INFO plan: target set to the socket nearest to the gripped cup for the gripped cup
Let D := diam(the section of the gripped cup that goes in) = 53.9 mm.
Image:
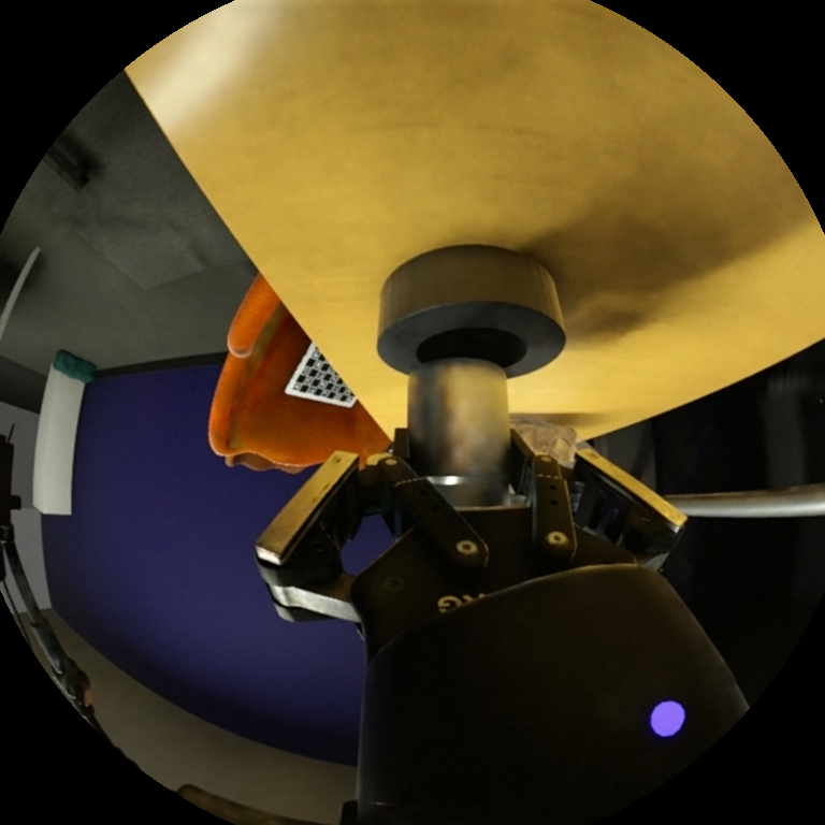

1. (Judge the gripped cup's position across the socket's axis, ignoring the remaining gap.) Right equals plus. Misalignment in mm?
-8.2 mm

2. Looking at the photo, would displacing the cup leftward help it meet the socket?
No

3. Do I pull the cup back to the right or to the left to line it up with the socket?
right

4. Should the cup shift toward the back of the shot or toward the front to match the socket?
Toward the front

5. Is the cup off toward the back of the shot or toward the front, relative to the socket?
Toward the back

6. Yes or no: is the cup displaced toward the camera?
No

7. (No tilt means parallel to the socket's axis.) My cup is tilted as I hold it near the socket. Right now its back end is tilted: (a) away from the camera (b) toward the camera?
a

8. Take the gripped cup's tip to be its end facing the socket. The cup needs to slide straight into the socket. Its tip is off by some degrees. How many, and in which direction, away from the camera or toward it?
5 degrees, toward the camera.

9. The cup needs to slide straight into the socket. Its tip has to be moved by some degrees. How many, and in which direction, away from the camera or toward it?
5 degrees, away from the camera.
